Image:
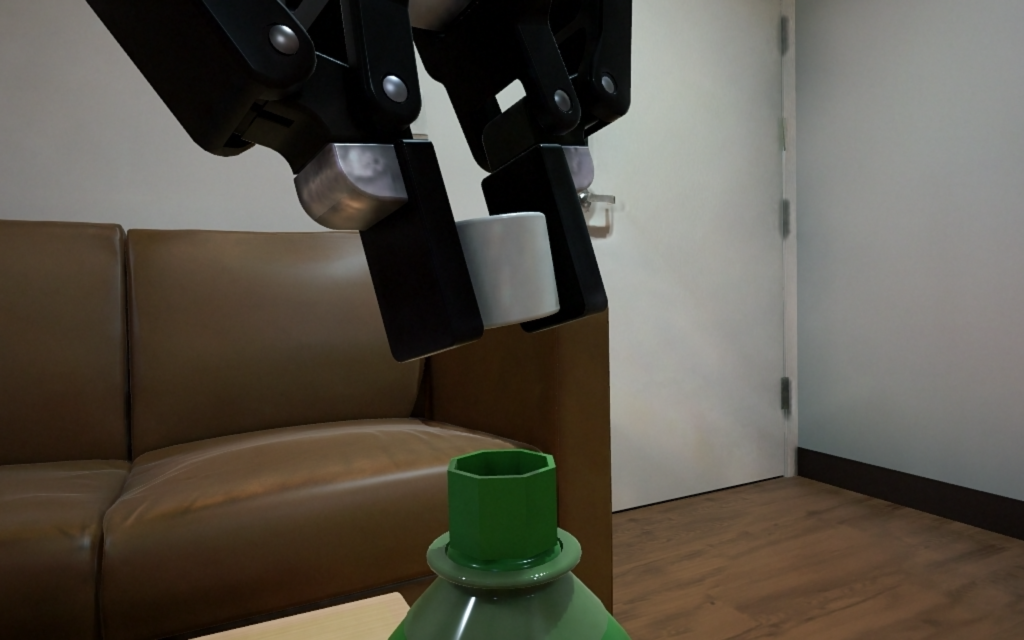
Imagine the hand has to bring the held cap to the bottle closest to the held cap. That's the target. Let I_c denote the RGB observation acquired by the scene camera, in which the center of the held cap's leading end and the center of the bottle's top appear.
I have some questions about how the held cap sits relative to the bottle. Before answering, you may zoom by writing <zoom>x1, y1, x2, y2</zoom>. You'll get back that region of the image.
<zoom>260, 200, 620, 560</zoom>
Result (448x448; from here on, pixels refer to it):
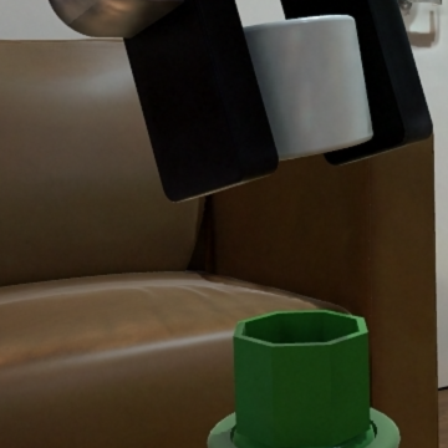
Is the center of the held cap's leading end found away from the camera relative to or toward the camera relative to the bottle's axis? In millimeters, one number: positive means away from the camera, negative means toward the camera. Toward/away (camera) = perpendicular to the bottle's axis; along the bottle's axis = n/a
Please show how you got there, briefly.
Leading end at [285, 153], bottle at [300, 326]
Gap along the axis ≈ 30.9 mm
Pushed straight on, it lands at [290, 335]
Its miss has a component of 8.4 px toward the camera
Scale that way ≈ 1.57 px/mm
Offset = 8.4 / 1.57 = 5.4 mm
=> -5.4
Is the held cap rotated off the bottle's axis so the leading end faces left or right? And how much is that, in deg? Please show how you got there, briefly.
Leading end at [285, 153]
20 mm back along its center line: [265, 34]
If it were straight, that would be at [281, 33]
The difference has a component of 16.6 px left
At about 6.03 px/mm, that's 16.6 / 6.03 = 2.8 mm
Its rear end leans asin(2.8 / 20) = 8° that way, so its leading end points right
=> 8° right
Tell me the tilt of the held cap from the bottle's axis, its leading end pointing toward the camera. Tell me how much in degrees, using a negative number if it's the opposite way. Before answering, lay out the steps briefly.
If it were straight, the held cap would be seen about 87° from end-on
It's seen about 86° from end-on
Its rear end leans 87 - 86 = 1° toward the camera, so its leading end points away from the camera
=> -1
